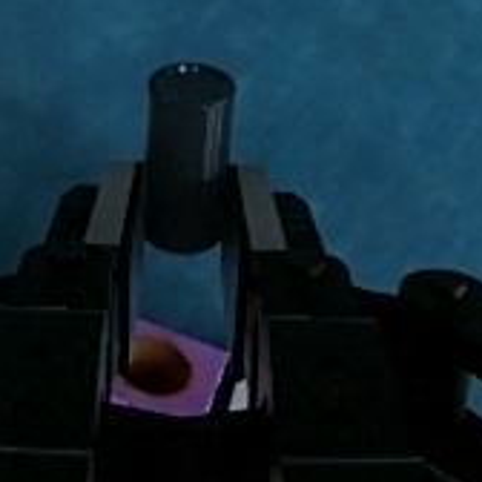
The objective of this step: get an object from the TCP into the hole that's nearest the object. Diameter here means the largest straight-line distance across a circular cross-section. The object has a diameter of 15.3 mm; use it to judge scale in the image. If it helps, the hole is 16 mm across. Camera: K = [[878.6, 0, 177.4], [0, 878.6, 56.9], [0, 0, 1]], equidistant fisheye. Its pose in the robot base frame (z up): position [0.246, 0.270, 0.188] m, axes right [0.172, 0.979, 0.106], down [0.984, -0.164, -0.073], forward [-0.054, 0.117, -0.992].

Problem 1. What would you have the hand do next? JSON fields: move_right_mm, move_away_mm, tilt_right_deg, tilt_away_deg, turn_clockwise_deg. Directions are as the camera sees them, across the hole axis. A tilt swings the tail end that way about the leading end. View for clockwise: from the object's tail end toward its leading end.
{"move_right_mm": 3.4, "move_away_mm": -2.1, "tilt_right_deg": 11, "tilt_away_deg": 3, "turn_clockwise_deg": 0}
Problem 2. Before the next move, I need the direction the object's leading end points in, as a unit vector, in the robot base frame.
[0.84, -0.14, -0.52]
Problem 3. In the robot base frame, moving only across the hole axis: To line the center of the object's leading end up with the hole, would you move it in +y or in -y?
+y
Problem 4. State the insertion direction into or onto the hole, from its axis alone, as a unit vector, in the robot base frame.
[0.79, -0.33, -0.51]
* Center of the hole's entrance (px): (154, 366)
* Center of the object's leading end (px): (182, 229)
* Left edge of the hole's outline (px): (117, 354)
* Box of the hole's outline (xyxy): [116, 339, 191, 395]
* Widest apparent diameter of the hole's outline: 77 px
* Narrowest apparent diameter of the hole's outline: 53 px
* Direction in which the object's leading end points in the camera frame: [-0.05, 0.89, 0.45]
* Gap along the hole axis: 0.0346 m
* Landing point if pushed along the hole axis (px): (141, 355)
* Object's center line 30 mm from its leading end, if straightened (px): (225, 92)
